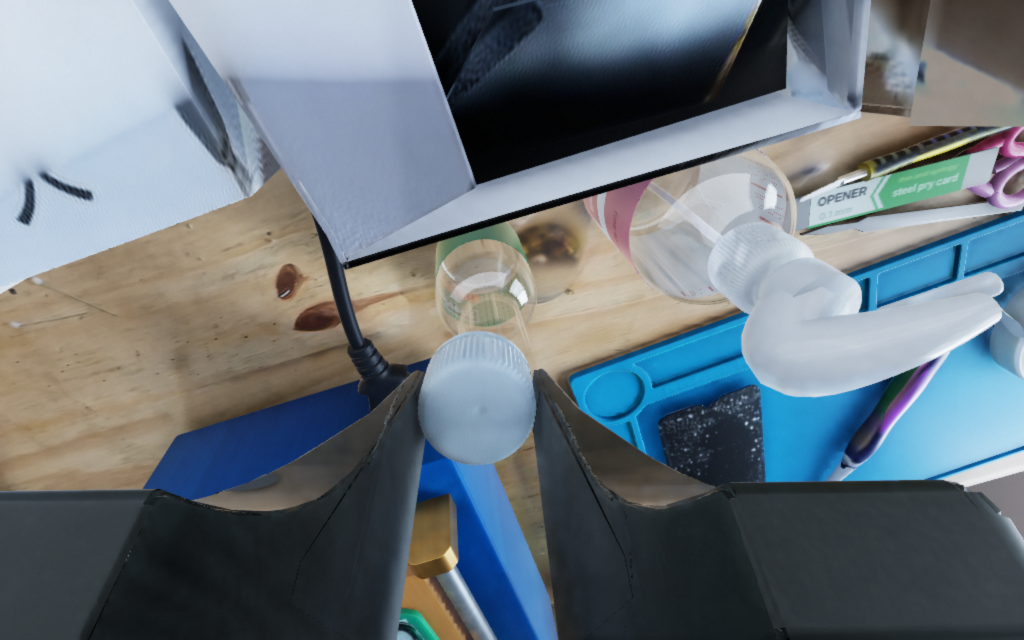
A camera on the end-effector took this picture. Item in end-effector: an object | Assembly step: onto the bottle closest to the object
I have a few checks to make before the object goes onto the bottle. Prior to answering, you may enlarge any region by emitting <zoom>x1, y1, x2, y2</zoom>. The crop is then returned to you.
<zoom>330, 250, 640, 560</zoom>
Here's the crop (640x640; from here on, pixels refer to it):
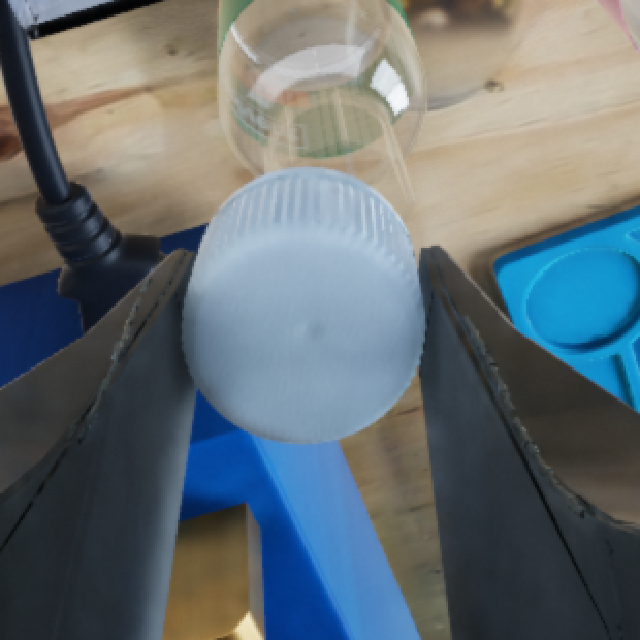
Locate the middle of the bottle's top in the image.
(341, 205)
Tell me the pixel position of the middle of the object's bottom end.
(306, 269)
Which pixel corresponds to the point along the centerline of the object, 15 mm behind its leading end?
(304, 312)
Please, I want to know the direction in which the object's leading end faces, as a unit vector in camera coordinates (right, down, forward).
[-0.04, -0.27, 0.96]
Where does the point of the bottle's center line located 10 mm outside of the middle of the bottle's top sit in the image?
(347, 237)
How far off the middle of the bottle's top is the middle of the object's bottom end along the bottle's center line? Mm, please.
30 mm
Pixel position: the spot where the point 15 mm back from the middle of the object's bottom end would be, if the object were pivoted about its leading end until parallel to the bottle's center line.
(315, 336)
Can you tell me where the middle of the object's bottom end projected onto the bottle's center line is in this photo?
(361, 313)
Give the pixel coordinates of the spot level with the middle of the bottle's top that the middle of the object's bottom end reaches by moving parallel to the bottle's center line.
(294, 164)
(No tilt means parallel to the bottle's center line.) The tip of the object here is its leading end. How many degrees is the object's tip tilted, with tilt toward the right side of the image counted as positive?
3°
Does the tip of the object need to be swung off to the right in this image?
No.
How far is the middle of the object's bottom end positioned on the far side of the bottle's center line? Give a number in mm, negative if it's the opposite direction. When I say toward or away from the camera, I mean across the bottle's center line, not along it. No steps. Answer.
-10
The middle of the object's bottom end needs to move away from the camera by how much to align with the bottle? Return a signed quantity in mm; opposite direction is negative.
10
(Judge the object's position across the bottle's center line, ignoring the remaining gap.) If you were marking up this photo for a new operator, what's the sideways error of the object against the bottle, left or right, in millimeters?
Left, 7 mm
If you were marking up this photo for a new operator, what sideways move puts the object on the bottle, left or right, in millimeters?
Right, 7 mm
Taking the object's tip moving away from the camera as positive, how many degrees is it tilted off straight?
15°
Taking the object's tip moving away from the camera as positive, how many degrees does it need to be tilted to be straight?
-15°
